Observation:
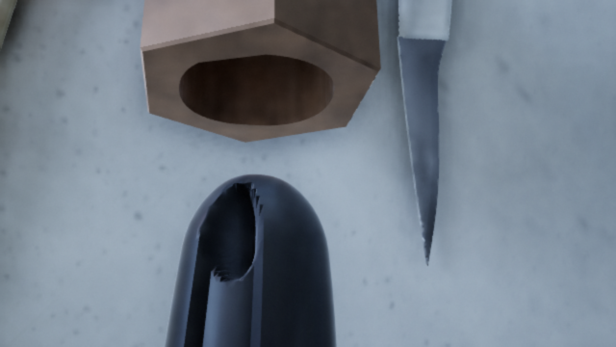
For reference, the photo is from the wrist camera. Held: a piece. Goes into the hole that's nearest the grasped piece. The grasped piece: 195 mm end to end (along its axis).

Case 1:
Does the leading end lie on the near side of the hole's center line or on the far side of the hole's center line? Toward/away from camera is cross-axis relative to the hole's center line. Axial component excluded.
near side

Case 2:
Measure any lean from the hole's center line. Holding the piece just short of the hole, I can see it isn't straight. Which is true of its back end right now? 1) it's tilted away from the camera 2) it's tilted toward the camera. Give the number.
1

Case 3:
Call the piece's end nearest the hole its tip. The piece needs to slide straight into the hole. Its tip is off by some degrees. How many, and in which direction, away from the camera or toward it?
2 degrees, toward the camera.

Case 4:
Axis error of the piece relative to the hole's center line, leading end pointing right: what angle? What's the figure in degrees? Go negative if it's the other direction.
+1

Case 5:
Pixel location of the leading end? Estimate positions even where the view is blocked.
[257, 177]

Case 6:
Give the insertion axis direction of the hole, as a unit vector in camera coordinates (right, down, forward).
[-0.01, -0.94, 0.35]

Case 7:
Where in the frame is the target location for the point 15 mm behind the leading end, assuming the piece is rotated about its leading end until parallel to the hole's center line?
[256, 271]

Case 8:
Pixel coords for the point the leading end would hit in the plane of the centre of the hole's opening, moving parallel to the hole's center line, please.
[259, 57]
